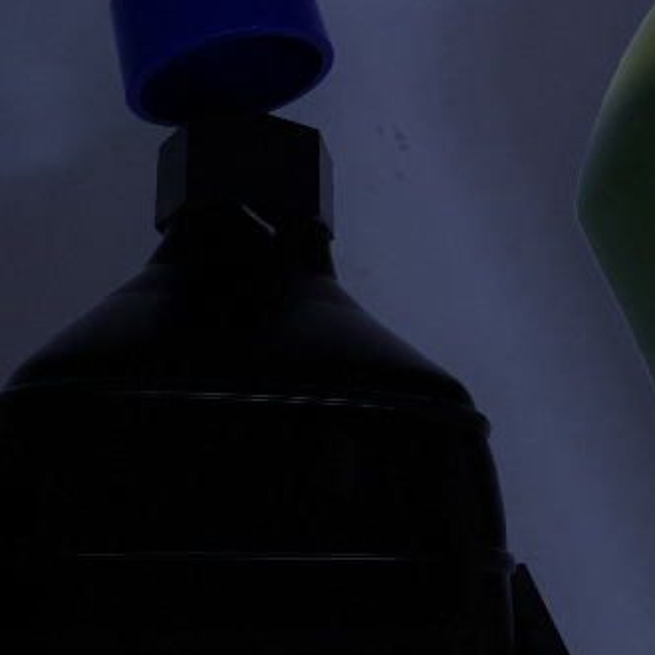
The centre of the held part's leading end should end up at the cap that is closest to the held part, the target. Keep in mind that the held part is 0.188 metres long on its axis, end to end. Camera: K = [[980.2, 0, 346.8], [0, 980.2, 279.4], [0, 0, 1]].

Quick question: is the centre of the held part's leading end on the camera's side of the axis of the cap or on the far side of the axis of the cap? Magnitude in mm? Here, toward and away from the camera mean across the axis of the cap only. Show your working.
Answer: Leading end at [247, 153], cap at [232, 83]
Gap along the axis ≈ 9.5 mm
Pushed straight in, it lands at [232, 98]
Its miss has a component of 15.1 px away from the camera
Scale that way ≈ 2.62 px/mm
Offset = 15.1 / 2.62 = 5.8 mm
=> 5.8 mm to the far side
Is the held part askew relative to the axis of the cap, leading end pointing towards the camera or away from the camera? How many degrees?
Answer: 9 degrees away
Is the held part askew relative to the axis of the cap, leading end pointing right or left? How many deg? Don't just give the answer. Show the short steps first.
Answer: Leading end at [247, 153]
50 mm back along its center line: [239, 473]
If it were straight, that would be at [330, 466]
The difference has a component of 87.7 px left
At about 7.02 px/mm, that's 87.7 / 7.02 = 12.5 mm
Its rear end leans asin(12.5 / 50) = 14° that way, so its leading end points right
=> 14 degrees right
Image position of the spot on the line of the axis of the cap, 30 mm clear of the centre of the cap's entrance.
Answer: [281, 267]
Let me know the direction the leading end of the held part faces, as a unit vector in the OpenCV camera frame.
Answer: [-0.01, -0.94, 0.35]
